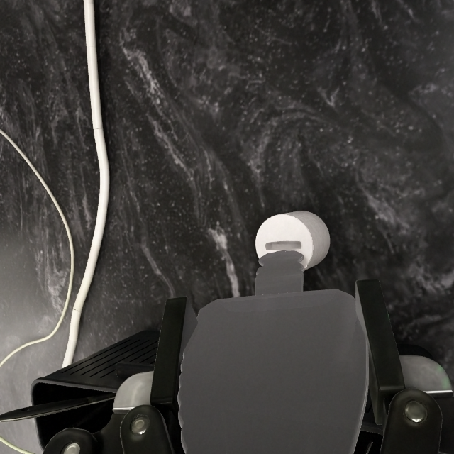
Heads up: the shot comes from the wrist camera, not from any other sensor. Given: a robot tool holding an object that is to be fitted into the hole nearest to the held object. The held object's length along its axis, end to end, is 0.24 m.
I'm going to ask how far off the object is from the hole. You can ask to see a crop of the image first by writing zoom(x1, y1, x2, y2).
zoom(160, 170, 310, 320)
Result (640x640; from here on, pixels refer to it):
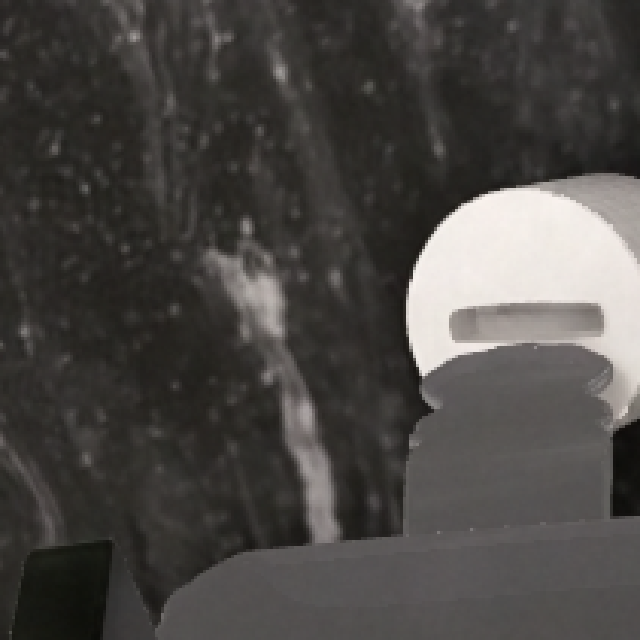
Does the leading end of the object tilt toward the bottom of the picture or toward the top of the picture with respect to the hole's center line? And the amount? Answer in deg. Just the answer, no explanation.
9 deg up
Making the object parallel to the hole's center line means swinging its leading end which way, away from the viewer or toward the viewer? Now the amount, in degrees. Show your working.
Leading end at (517, 351)
50 mm back along its center line: (511, 420)
If it were straight, that would be at (362, 406)
The difference has a component of 122.2 px toward the viewer
At about 6.73 px/mm, that's 122.2 / 6.73 = 18.2 mm
Its back end leans asin(18.2 / 50) = 21° that way, so its leading end points away from the viewer
=> 21 deg toward
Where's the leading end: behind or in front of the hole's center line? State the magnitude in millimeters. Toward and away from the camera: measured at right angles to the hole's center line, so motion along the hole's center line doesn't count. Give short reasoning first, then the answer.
Leading end at (517, 351), hole at (524, 322)
Gap along the axis ≈ 2.1 mm
Pushed straight in, it lands at (522, 349)
Its miss has a component of 10.8 px away from the viewer
Scale that way ≈ 5.86 px/mm
Offset = 10.8 / 5.86 = 1.8 mm
=> 1.8 mm behind
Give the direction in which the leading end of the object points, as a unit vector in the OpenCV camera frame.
[0.13, -0.12, 0.98]
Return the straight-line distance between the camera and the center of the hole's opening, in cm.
30.6 cm
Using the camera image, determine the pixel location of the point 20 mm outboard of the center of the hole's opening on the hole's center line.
(468, 340)
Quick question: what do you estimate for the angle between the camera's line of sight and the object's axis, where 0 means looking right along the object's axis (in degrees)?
10
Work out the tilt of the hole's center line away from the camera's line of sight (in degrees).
25
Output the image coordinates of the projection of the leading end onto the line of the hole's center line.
(519, 323)
